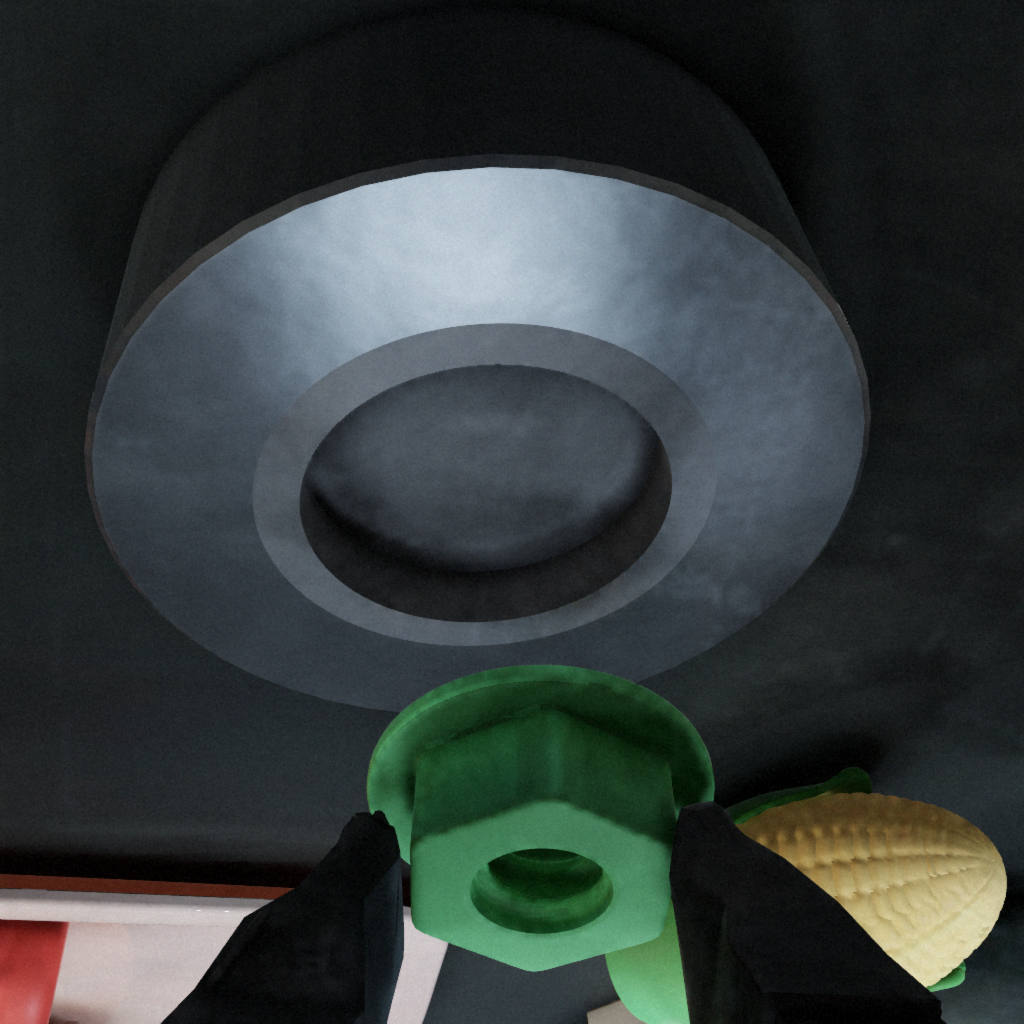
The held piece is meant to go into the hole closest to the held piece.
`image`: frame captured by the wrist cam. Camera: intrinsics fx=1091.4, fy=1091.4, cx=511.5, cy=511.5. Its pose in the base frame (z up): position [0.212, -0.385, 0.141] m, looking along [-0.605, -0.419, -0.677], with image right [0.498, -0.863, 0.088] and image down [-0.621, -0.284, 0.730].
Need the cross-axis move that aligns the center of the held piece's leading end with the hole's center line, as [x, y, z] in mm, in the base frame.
[13.2, 11.4, 0.0]

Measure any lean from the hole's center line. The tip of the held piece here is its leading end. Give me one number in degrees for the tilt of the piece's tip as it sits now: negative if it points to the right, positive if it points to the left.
-5°

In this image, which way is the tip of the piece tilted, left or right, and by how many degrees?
Right, 5 degrees

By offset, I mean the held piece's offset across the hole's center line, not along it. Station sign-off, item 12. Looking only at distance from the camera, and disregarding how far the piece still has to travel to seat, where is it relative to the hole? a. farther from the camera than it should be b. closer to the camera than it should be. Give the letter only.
a

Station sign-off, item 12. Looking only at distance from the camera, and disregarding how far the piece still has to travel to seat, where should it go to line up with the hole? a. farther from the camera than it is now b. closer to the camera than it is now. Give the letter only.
b

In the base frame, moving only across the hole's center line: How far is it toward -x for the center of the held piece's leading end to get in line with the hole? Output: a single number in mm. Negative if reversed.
-13.2

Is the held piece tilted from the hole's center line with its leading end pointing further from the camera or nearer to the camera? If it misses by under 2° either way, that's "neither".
further

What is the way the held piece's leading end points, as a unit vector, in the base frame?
[-0.11, -0.17, -0.98]

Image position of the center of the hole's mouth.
(488, 509)

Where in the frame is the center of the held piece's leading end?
(539, 784)

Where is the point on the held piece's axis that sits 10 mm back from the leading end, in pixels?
(541, 869)

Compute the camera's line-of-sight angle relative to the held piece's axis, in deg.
51°

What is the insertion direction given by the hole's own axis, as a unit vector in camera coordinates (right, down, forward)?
[-0.09, -0.73, 0.68]

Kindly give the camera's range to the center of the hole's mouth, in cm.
11.2 cm

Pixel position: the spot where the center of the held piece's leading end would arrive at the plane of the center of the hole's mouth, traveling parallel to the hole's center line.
(519, 609)
